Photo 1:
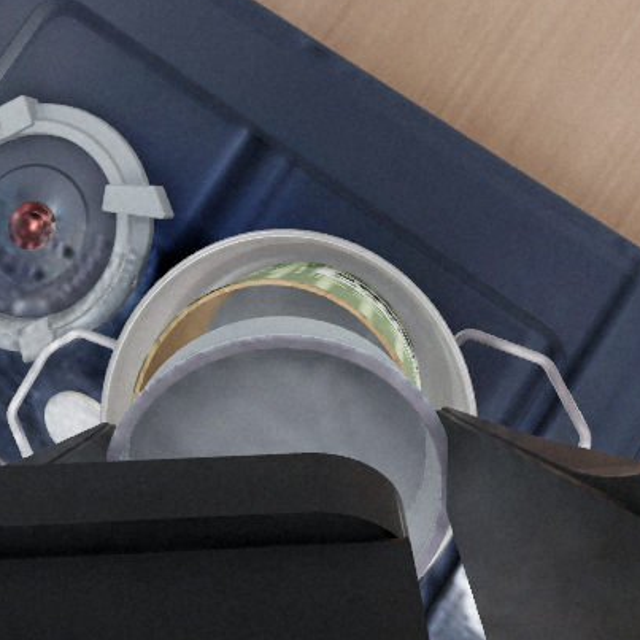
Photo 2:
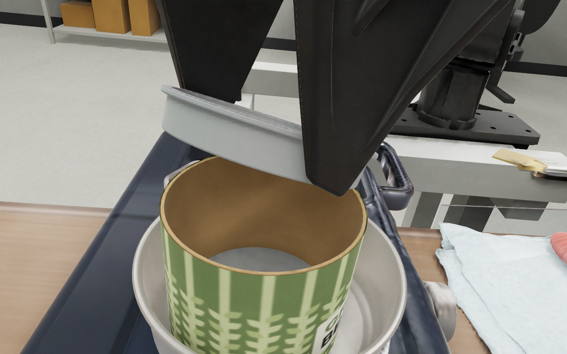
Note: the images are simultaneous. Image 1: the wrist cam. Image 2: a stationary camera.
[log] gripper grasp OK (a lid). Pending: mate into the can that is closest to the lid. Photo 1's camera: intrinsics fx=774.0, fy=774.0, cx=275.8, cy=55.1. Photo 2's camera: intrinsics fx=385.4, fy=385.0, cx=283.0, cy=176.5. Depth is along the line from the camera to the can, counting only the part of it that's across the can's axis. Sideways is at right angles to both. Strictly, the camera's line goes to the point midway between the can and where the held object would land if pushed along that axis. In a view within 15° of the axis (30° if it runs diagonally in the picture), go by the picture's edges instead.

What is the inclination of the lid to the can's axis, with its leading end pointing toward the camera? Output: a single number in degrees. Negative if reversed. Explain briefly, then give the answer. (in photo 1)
Leading end at (278, 453)
10 mm back along its center line: (280, 492)
If it were straight, that would be at (269, 470)
The difference has a component of 14.3 px away from the camera
At about 5.75 px/mm, that's 14.3 / 5.75 = 2.5 mm
Its rear end leans asin(2.5 / 10) = 14° that way, so its leading end points toward the camera
=> 14
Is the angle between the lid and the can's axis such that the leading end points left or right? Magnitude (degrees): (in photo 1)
20 deg left
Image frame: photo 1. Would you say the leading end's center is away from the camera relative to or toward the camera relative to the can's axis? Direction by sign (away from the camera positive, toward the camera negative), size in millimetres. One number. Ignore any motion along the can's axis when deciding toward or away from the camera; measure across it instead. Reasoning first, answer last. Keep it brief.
Photo 1: leading end at (278, 453), can at (271, 432)
Photo 2: leading end at (261, 154), can at (265, 199)
Let g be the gap along the axis, d the offset away from photo 1's camera, and s the offset to the right in photo 1
s ≈ 3.2 mm
In photo 1 it looks 2.2 mm out along the axis: 0.3 g + 0.95 d - 0.03 s = 2.2
In photo 2 it looks 13.3 mm out along the axis: 0.81 g + 0.04 d + 0.58 s = 13.3
Solving: g = 14.2 mm, d = -2.1 mm
=> -2.1
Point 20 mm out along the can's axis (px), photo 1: (253, 462)
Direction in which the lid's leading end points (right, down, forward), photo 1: [-0.03, -0.20, 0.98]
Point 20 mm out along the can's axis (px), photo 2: (270, 142)
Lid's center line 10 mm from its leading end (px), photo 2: (271, 122)
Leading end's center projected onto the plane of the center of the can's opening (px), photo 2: (259, 193)
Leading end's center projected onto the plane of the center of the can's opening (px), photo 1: (288, 432)
